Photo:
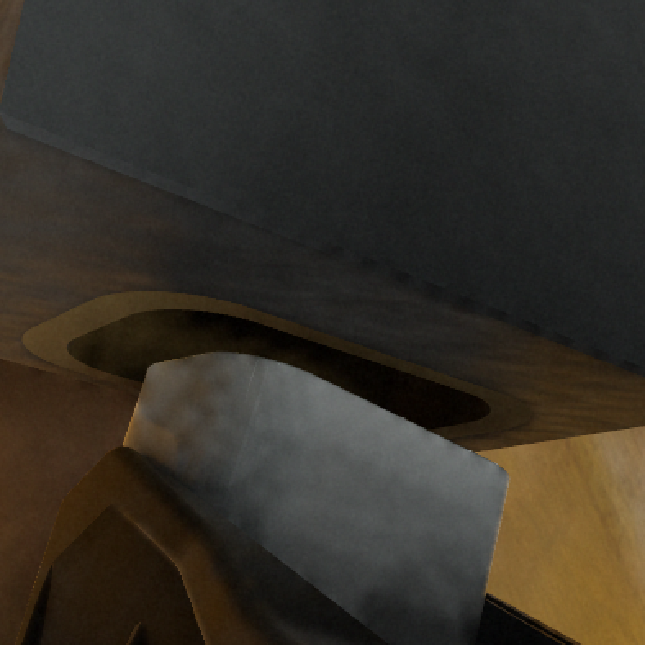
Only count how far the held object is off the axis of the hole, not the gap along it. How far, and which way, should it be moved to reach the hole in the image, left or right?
6 mm left
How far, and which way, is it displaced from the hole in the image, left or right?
6 mm right
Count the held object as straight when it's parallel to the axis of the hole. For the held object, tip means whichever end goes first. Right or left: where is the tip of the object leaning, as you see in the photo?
right
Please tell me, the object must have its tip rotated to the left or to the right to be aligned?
To the left.
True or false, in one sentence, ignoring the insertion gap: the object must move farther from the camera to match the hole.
False, it must not move farther from the camera.
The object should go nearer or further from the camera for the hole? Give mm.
Nearer, 2 mm.
